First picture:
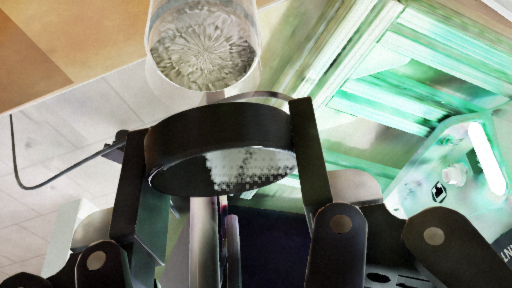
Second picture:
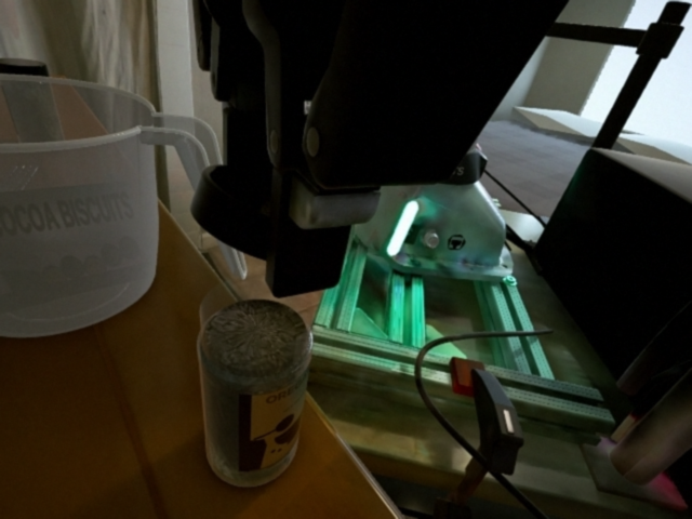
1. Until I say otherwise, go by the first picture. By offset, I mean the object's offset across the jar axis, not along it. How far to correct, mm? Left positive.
4.9 mm

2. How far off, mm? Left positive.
-4.9 mm

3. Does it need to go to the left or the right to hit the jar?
left

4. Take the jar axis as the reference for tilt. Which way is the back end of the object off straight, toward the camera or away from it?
Away from the camera, by 18.8°.

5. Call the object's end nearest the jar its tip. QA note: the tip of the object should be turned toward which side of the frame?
Right
